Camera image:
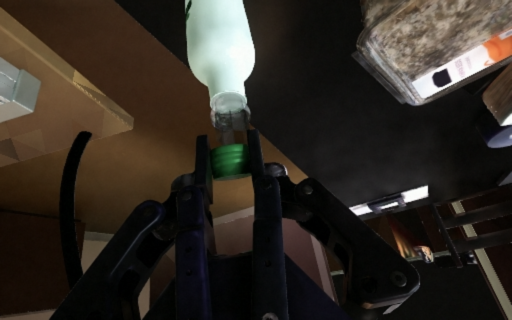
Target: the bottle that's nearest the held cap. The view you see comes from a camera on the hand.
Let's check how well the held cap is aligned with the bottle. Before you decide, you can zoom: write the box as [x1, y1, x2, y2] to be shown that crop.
[190, 110, 290, 210]
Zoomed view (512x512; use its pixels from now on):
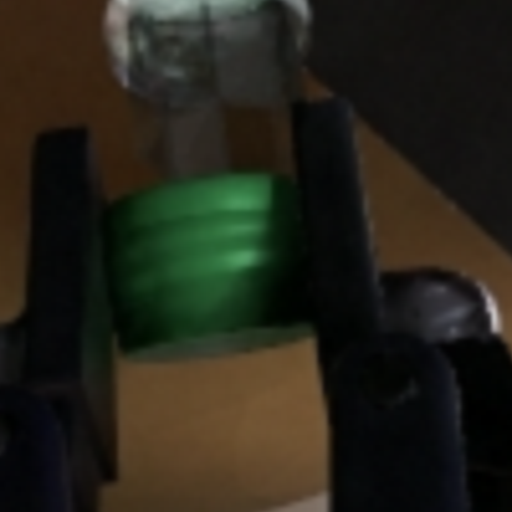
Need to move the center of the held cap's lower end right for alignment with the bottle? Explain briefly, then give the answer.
Leading end at [206, 198], bottle at [224, 145]
Gap along the axis ≈ 6.9 mm
Pushed straight on, it lands at [199, 148]
Its miss has a component of 25.2 px left
Scale that way ≈ 8.38 px/mm
Offset = 25.2 / 8.38 = 3.0 mm
So: Yes
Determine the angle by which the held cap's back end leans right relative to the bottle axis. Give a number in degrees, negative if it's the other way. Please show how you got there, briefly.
Leading end at [206, 198]
10 mm back along its center line: [217, 282]
If it were straight, that would be at [215, 274]
The difference has a component of 0.1 px right
At about 8.71 px/mm, that's 0.1 / 8.71 = 0.0 mm
Its back end leans asin(0.0 / 10) = 0° that way
So: 0
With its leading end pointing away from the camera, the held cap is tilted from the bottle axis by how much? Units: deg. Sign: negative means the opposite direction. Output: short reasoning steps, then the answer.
If it were straight, the held cap would be seen about 61° from end-on
It's seen about 78° from end-on
Its back end leans 78 - 61 = 17° farther from the camera, so its leading end points closer to the camera
So: -17
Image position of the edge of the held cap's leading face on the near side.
[201, 173]
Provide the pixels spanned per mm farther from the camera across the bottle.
4.4
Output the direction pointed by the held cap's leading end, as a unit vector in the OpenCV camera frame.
[-0.15, -0.98, 0.16]
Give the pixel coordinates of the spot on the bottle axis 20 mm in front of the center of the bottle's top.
[245, 295]
